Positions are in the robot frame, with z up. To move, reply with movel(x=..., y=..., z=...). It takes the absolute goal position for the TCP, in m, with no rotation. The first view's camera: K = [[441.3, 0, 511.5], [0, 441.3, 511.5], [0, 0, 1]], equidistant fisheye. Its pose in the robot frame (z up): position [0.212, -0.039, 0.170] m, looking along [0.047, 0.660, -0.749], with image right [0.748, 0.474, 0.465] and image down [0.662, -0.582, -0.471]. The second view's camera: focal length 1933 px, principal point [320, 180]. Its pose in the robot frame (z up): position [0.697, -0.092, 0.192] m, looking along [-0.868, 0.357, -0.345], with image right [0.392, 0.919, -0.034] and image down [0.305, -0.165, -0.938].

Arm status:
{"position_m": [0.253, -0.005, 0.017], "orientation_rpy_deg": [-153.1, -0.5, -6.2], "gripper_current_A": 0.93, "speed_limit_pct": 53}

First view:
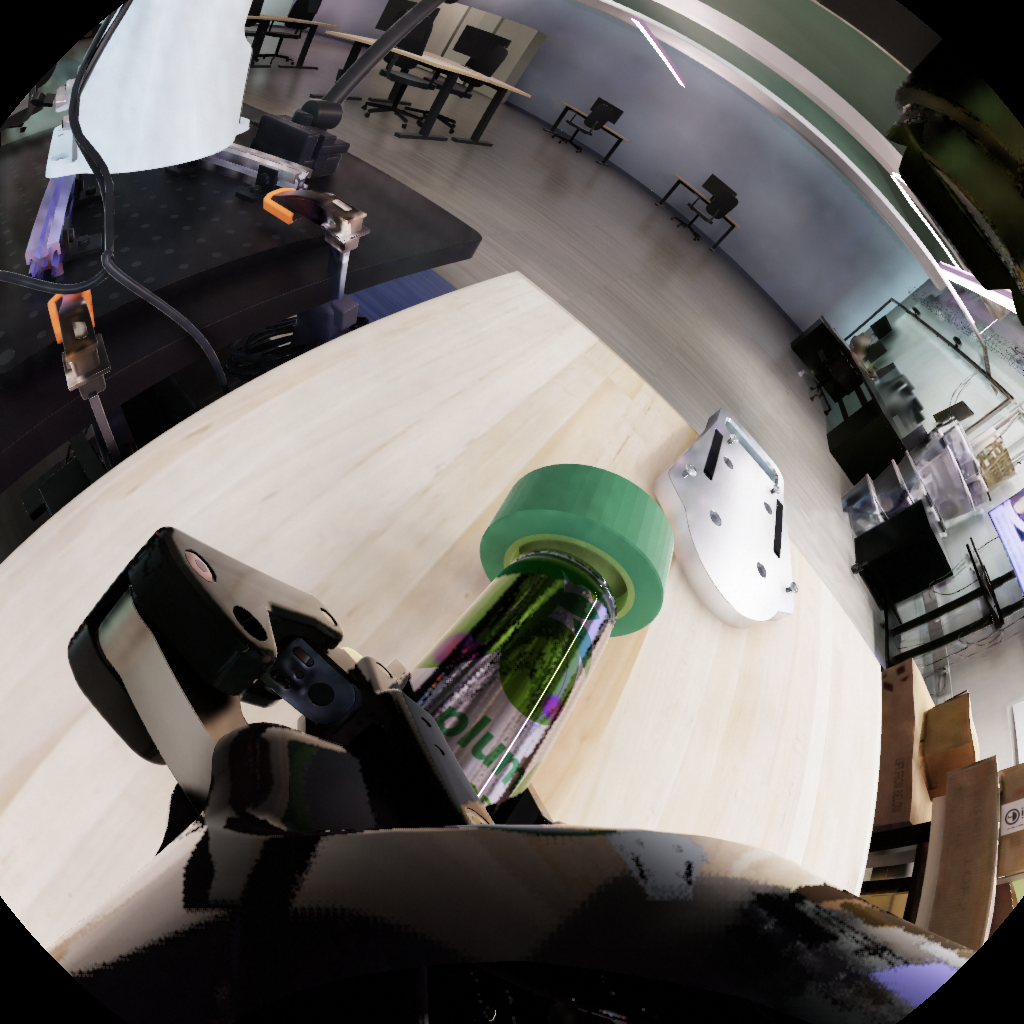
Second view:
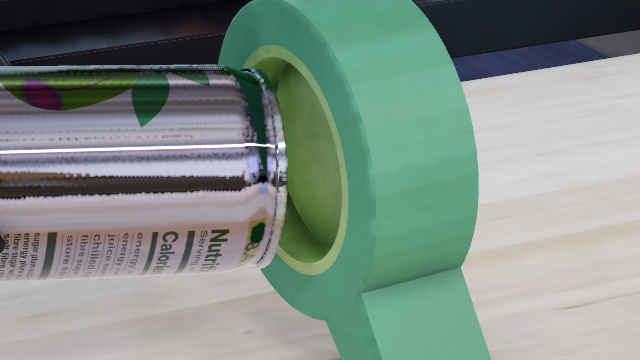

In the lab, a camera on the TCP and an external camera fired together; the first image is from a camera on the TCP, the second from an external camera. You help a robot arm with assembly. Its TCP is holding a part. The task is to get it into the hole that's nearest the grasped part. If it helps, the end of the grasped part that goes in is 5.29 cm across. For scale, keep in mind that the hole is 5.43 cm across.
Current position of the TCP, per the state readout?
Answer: [0.253, -0.005, 0.017]

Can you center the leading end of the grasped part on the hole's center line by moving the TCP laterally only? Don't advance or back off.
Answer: movel(x=0.253, y=-0.005, z=0.017)
